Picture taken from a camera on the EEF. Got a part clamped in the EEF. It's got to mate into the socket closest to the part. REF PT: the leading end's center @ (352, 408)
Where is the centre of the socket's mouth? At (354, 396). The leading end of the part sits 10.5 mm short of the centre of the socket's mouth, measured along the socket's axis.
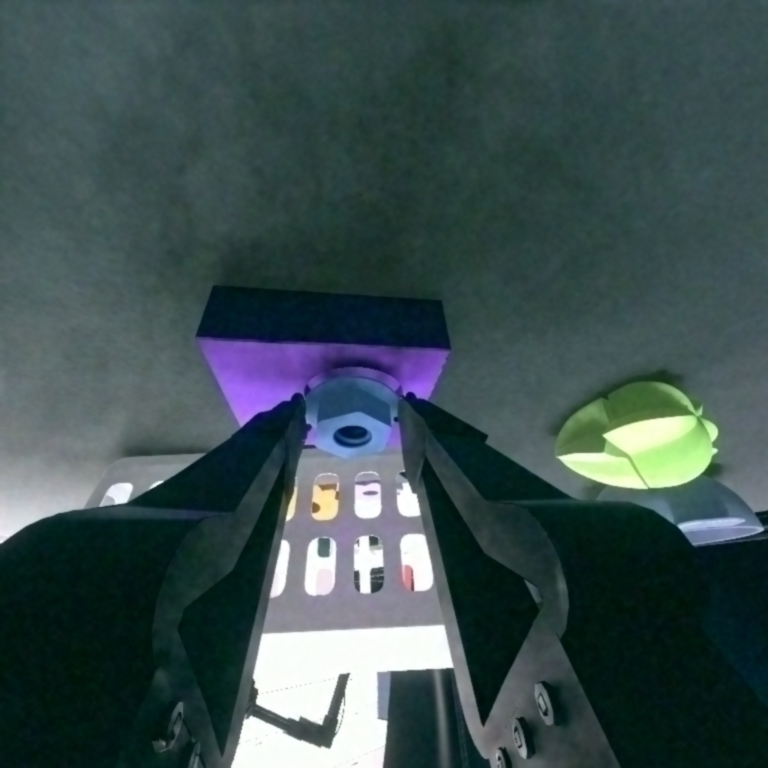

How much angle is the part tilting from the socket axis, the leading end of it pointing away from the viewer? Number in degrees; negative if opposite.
10.0
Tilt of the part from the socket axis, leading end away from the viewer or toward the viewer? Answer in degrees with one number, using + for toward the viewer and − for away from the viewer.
-10.0
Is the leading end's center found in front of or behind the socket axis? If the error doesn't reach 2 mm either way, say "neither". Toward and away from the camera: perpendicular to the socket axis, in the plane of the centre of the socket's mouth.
In front
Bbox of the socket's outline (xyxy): [303, 367, 403, 419]
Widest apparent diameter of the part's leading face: 96 px
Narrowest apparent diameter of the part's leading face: 61 px
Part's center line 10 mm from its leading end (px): (352, 431)
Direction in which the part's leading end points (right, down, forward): [-0.06, -0.72, 0.69]
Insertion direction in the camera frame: [-0.04, -0.83, 0.55]
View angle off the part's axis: 50.5°
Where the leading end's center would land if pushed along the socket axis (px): (352, 383)
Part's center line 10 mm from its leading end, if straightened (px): (352, 433)
